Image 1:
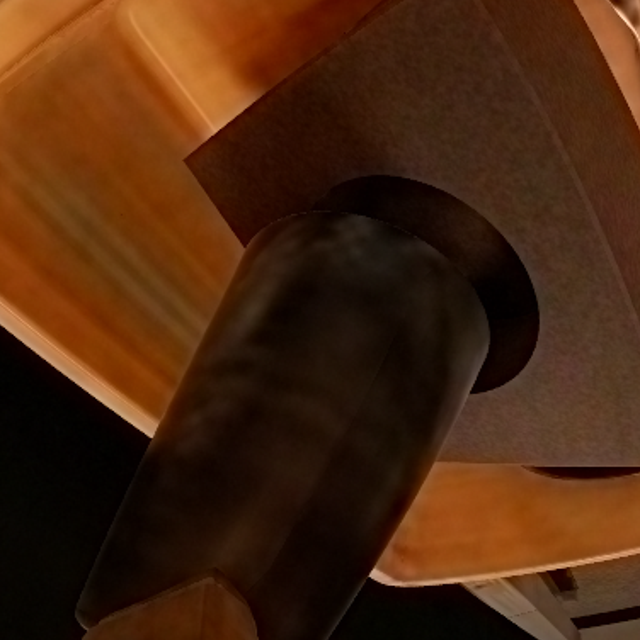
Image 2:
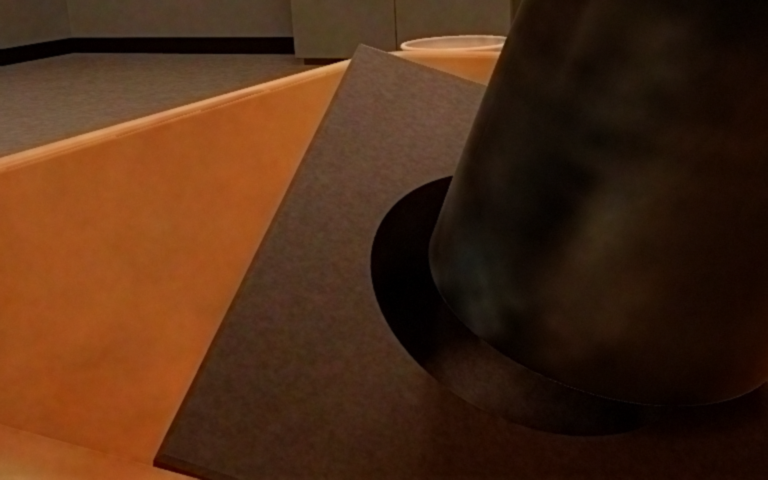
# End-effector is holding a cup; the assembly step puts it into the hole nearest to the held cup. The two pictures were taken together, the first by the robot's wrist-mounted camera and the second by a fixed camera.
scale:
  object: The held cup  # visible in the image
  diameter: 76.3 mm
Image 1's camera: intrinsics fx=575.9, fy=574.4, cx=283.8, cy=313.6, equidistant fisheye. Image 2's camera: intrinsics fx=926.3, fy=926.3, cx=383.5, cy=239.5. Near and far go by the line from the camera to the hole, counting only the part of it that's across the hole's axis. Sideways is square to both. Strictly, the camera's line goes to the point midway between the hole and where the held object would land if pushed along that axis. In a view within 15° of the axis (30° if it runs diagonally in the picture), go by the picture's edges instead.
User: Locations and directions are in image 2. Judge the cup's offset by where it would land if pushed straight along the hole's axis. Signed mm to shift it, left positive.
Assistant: 11.7 mm
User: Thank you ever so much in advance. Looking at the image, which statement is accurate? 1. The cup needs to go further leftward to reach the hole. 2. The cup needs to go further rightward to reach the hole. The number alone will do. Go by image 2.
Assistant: 1
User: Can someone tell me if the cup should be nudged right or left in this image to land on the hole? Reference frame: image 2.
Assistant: It should be nudged left.
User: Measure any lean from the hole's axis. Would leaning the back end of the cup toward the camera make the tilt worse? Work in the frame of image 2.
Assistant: No
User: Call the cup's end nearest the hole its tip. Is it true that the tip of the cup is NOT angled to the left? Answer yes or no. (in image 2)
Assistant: yes
